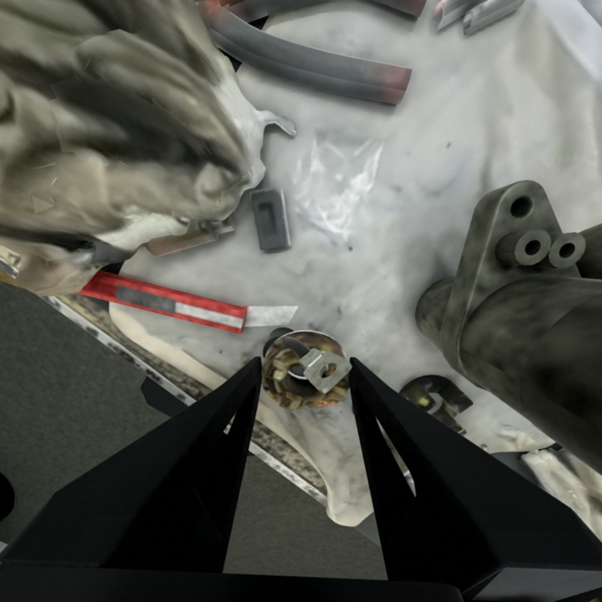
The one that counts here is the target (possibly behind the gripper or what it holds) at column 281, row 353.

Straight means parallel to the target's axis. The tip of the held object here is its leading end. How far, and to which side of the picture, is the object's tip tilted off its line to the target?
2° to the left
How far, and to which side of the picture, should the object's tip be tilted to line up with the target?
2° to the right
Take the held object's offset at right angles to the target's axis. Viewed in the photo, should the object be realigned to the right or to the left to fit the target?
Left
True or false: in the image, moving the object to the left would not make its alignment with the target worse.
True
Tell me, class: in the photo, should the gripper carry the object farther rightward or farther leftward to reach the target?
It should carry it farther leftward.
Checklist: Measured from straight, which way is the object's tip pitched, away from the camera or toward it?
The tip is pitched 13° toward the camera.
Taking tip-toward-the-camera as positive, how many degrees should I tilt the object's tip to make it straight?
-13 degrees
